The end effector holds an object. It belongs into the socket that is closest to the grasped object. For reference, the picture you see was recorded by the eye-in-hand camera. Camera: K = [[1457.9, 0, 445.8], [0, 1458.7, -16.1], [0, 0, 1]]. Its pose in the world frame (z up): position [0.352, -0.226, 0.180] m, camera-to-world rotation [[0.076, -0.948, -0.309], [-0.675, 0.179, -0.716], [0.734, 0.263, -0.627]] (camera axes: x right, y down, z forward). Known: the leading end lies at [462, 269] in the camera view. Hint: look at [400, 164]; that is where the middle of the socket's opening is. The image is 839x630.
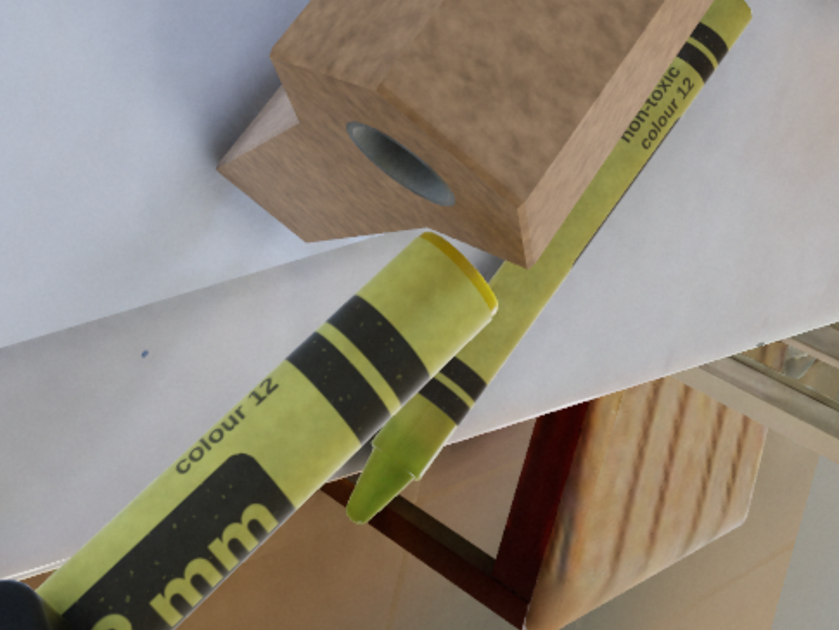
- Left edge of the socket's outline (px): [353, 129]
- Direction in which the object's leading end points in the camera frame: [0.72, -0.61, 0.34]
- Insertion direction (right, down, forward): [0.57, -0.74, 0.36]
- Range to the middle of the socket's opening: 10.9 cm
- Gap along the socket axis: 3.6 mm
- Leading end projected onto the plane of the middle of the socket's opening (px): [490, 230]

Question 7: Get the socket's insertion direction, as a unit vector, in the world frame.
[0.63, -0.77, 0.00]

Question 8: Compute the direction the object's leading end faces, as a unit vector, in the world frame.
[0.53, -0.83, 0.15]

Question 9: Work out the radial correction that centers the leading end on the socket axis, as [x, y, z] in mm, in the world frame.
[3.7, 3.1, -6.7]

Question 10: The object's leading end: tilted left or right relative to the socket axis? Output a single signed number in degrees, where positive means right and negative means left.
11.2
